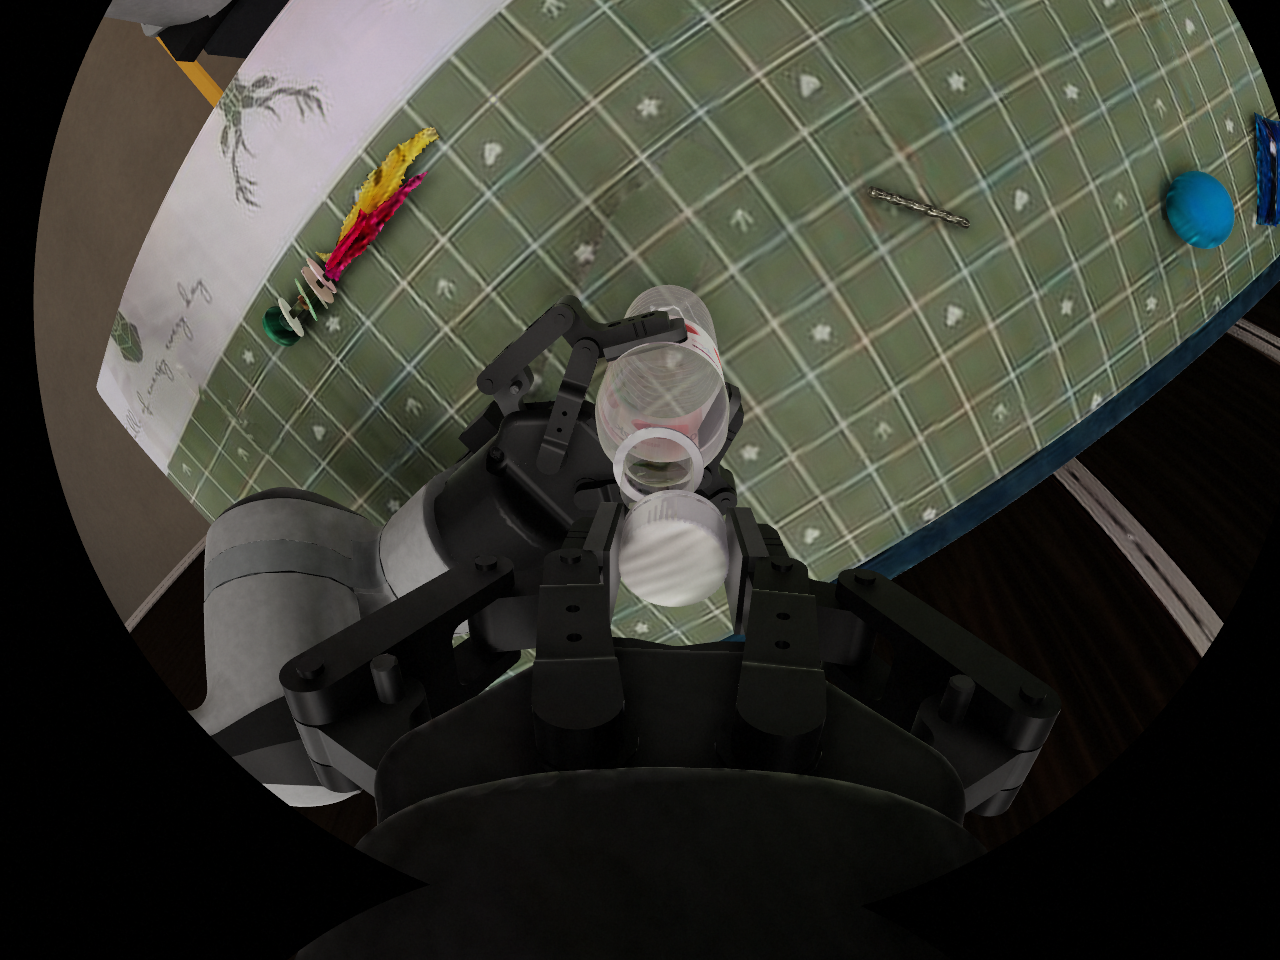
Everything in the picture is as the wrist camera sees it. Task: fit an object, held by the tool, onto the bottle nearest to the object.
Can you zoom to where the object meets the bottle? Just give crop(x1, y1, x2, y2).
crop(500, 380, 760, 640)
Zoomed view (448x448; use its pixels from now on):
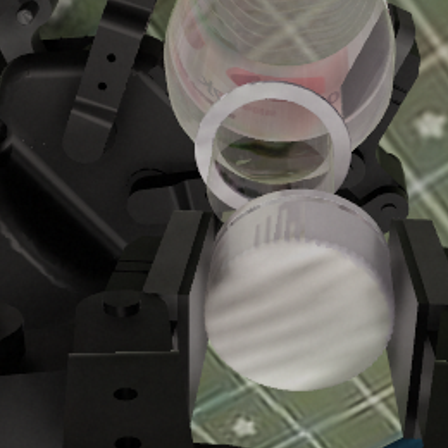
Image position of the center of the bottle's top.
(272, 153)
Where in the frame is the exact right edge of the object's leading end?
(390, 269)
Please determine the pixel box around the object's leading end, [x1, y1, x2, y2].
[211, 188, 390, 335]
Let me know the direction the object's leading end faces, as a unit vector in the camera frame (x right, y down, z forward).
[0.07, -0.49, 0.87]
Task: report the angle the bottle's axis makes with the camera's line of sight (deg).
29°
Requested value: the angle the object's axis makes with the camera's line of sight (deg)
35°
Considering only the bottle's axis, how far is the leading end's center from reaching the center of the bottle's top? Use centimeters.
4.3 cm
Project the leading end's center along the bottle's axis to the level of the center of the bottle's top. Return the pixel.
(302, 147)
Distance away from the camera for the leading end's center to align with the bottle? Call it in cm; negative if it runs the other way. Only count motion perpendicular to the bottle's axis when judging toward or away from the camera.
0.2
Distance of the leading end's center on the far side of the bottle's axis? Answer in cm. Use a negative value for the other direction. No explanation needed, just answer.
-0.2
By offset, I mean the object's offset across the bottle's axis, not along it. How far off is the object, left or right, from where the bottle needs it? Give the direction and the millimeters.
6 mm right
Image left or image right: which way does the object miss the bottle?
Image right
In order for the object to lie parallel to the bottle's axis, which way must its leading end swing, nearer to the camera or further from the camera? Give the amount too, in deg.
Nearer, 1°
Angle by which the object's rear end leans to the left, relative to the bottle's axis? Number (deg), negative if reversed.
0
